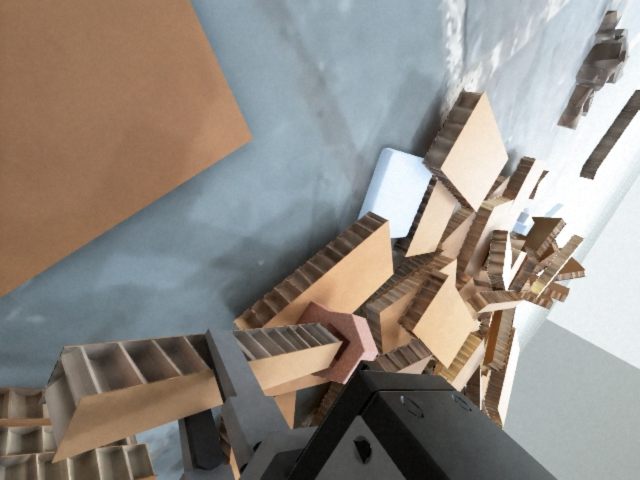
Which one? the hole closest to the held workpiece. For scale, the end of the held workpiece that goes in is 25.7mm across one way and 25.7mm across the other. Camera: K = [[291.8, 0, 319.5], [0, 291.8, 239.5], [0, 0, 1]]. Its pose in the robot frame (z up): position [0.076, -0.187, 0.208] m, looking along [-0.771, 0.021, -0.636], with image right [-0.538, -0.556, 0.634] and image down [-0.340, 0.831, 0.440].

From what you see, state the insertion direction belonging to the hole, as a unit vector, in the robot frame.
[-1.00, 0.00, 0.00]

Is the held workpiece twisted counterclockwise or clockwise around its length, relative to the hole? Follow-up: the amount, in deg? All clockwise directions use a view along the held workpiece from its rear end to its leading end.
Counterclockwise, 2 degrees
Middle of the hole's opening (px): (330, 344)

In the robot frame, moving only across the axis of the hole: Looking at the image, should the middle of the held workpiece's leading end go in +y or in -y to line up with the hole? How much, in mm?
-y, 3 mm

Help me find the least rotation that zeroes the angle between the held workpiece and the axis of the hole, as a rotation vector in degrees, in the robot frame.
[0, 6, -7]

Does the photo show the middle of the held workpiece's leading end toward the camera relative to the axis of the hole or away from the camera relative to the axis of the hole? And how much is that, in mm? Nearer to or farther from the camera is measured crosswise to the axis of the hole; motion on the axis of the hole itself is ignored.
Away, 4 mm

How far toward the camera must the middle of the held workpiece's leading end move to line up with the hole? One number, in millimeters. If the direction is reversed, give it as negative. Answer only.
4

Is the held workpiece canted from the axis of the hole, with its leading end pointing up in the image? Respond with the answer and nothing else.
Yes

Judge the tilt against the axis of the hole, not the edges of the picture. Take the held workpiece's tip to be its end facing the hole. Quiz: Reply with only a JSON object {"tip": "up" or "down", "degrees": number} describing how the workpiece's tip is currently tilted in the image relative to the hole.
{"tip": "up", "degrees": 9}
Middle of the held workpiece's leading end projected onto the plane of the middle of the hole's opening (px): (327, 344)
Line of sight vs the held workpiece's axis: 32 degrees
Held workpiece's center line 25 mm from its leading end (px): (307, 348)

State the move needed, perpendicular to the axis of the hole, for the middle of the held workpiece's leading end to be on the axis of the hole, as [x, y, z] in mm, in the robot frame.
[0.0, -2.5, 2.6]
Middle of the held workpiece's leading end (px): (324, 344)

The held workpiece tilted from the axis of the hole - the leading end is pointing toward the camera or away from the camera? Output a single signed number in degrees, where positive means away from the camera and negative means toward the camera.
1
